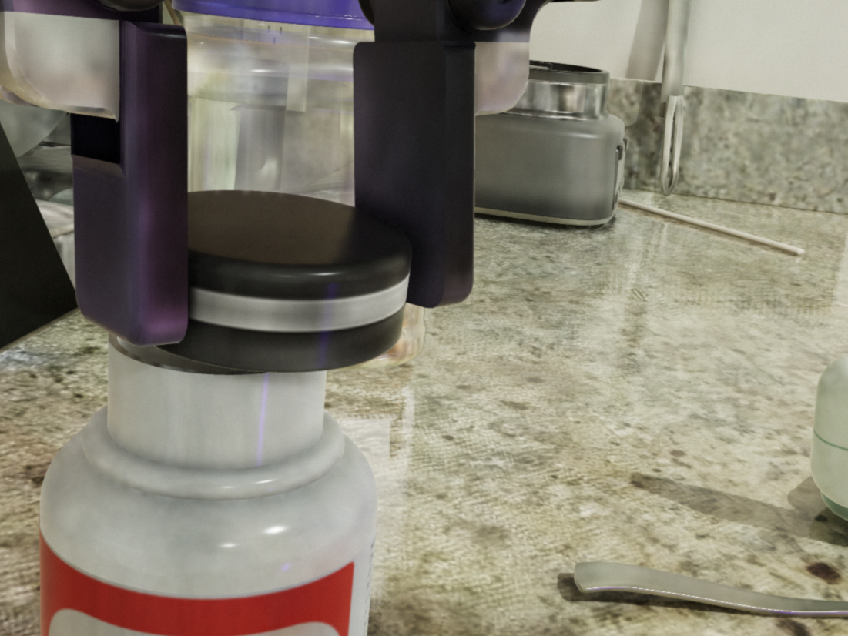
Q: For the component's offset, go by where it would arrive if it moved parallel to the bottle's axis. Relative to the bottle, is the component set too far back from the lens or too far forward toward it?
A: Too far forward toward the lens, 1.7 mm.
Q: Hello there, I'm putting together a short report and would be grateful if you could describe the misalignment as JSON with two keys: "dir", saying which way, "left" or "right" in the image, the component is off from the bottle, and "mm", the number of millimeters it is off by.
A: {"dir": "right", "mm": 6.2}
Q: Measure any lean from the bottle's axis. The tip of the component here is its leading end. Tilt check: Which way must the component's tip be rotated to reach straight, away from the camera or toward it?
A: The tip must be rotated 3° toward the camera.
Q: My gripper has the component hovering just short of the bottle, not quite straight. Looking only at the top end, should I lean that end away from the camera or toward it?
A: Away from the camera.
